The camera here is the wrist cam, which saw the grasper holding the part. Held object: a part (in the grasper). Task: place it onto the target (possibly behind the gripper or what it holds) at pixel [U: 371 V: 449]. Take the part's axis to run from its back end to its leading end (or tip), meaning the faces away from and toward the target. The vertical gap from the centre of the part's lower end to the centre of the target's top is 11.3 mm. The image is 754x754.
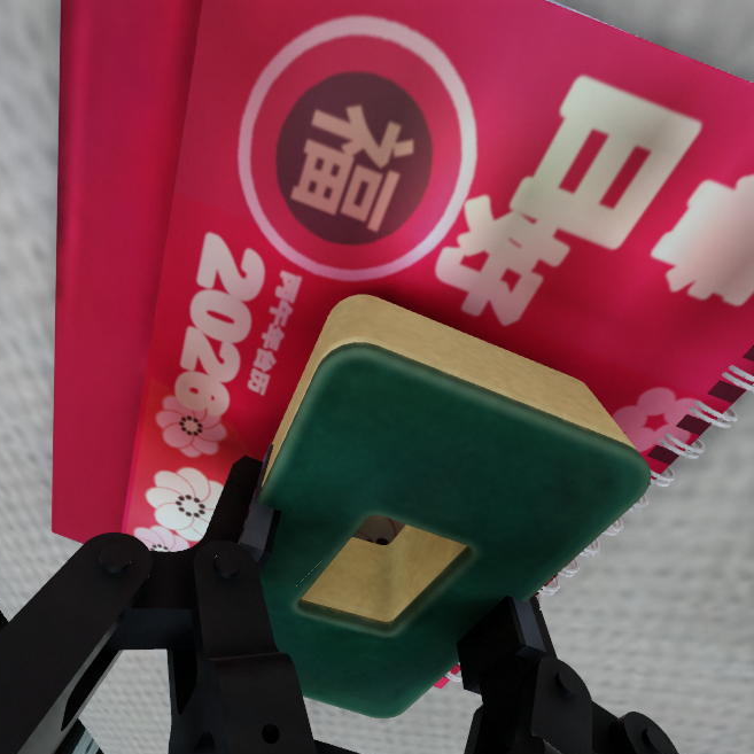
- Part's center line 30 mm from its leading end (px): (372, 579)

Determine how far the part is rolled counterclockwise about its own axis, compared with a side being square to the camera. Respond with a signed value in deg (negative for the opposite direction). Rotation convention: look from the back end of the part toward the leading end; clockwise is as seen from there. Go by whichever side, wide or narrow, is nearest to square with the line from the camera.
-26
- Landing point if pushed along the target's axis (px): (376, 476)
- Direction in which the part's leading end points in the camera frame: [0.10, -0.56, 0.82]
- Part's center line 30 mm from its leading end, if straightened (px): (361, 577)

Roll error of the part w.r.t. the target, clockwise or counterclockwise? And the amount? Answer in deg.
Clockwise, 4°
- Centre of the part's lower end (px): (372, 499)

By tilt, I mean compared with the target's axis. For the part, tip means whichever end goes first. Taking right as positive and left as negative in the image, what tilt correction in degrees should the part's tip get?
6°

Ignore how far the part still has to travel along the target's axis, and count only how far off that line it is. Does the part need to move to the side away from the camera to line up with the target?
No

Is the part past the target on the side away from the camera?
Yes
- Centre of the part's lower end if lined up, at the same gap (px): (367, 471)
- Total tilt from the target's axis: 6°
